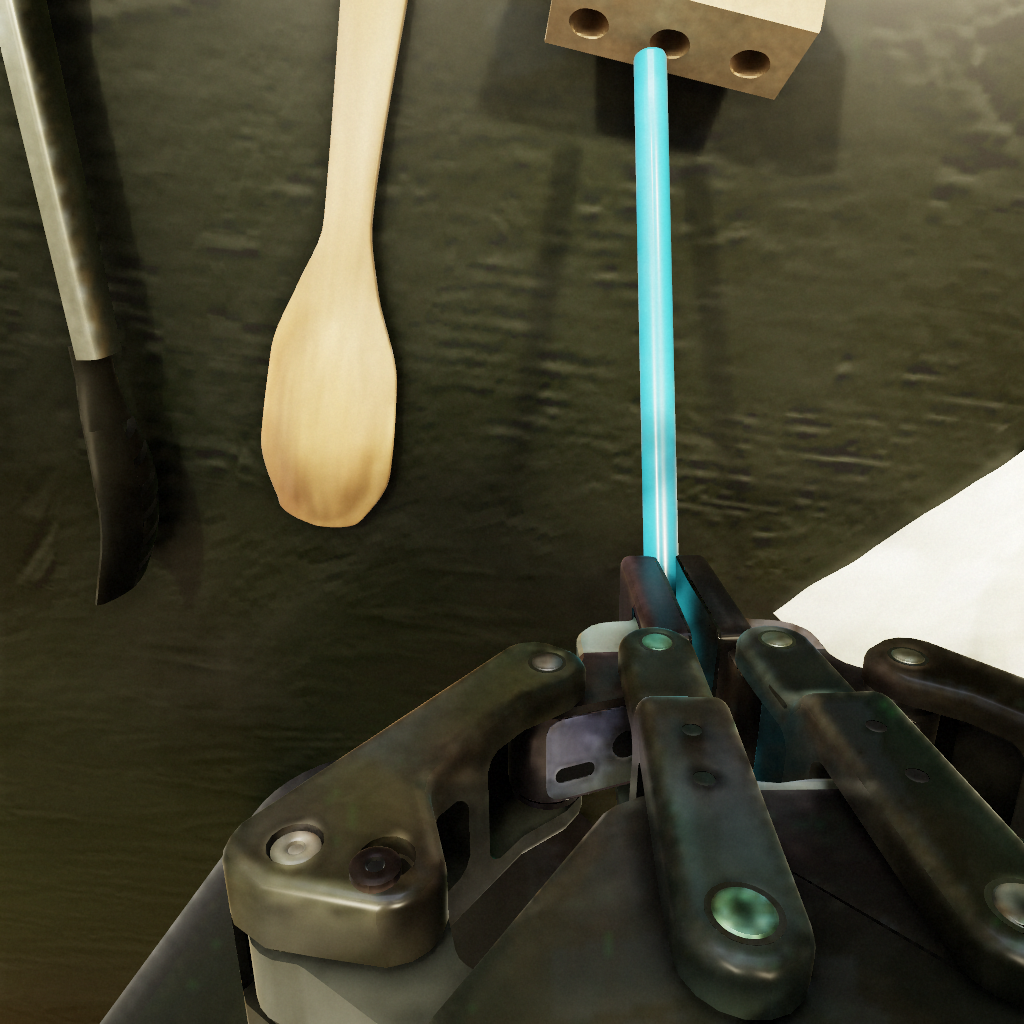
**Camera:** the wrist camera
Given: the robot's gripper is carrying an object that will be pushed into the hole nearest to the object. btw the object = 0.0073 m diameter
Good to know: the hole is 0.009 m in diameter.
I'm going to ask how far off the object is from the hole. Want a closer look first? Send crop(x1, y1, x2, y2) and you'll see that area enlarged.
crop(560, 0, 770, 210)
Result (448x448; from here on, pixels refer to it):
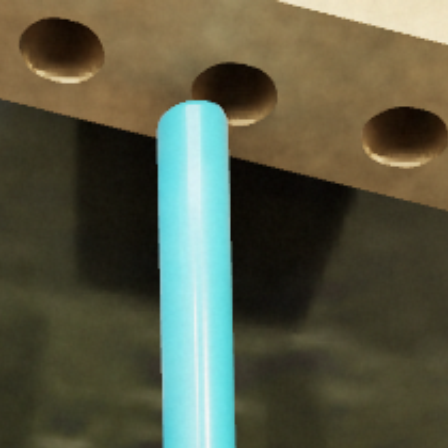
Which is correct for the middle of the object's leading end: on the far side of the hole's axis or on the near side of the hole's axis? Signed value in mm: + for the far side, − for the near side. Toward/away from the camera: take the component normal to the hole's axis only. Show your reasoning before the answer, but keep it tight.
Leading end at (192, 117), hole at (234, 94)
Gap along the axis ≈ 2.9 mm
Pushed straight in, it lands at (197, 92)
Its miss has a component of 3.1 px to the far side
Scale that way ≈ 6.94 px/mm
Offset = 3.1 / 6.94 = 0.4 mm
=> 0.4
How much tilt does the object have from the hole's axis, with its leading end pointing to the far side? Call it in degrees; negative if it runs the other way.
-3
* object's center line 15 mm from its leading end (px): (195, 256)
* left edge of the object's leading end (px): (156, 119)
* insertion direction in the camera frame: [0.20, -0.97, 0.11]
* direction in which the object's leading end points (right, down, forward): [-0.01, -1.00, 0.07]
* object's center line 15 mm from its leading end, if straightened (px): (165, 249)
